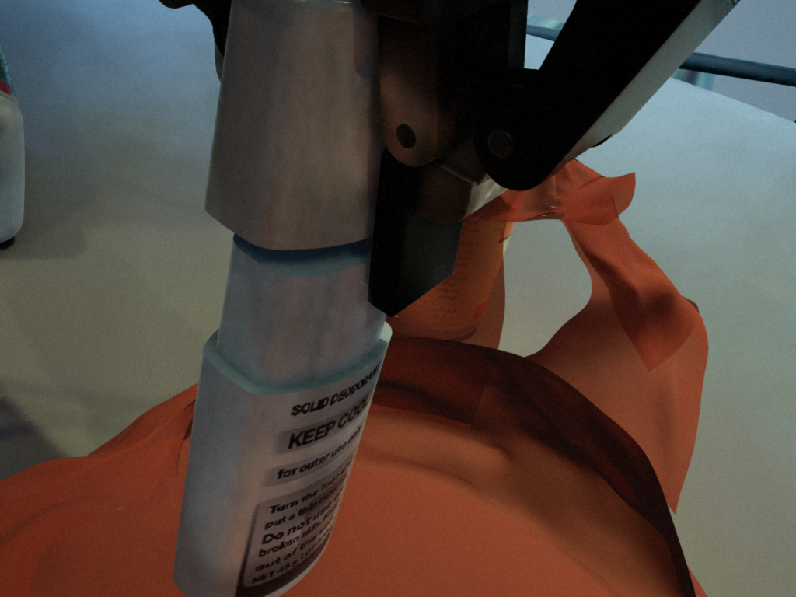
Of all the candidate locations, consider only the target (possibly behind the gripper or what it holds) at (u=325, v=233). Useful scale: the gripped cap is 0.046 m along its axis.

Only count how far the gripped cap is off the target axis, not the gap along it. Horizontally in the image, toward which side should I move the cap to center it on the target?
The right.

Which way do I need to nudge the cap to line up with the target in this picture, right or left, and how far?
Right, 3 mm

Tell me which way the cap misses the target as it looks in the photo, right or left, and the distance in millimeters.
Left, 3 millimeters

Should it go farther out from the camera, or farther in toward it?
Farther in toward the camera, 1 mm.

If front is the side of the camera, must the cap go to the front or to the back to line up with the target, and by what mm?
To the front, 1 mm.

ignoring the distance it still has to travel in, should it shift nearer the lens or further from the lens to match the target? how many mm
nearer the lens, 1 mm
